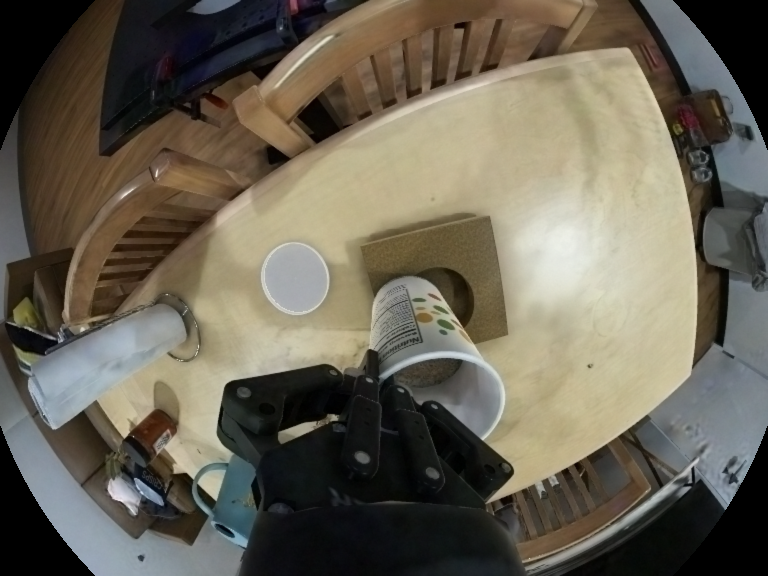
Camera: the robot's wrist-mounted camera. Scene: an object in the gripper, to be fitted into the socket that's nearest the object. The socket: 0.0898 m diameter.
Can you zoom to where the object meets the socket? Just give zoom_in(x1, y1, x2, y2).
zoom_in(300, 180, 550, 430)
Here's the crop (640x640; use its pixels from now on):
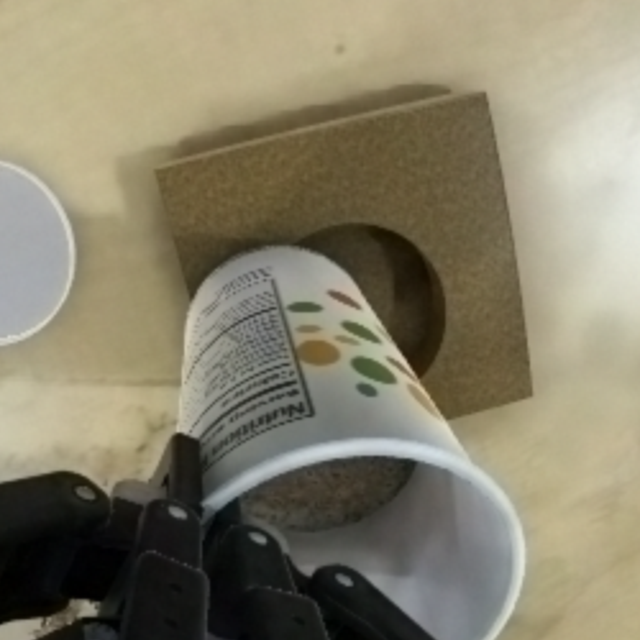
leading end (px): [278, 337]
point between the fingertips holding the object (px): [187, 477]
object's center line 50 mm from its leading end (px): [290, 385]
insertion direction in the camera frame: [0.05, -0.25, 0.97]

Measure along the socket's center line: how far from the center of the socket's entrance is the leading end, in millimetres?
Can't tell exactly from this far: probably 0 to 30 mm. A closer look would help.
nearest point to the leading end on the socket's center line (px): [355, 326]
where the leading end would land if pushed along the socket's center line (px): [277, 332]

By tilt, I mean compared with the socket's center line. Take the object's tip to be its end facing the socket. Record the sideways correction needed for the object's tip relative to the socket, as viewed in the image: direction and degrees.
Right, 2.4°

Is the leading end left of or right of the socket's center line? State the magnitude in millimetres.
left, 34.2 mm

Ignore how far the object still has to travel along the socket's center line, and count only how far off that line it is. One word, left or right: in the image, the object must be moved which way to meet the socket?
right

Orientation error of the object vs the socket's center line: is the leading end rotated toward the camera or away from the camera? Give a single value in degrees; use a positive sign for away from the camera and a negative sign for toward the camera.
-2.8

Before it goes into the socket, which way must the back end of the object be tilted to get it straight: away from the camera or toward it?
The back end must be tilted 2.8° toward the camera.
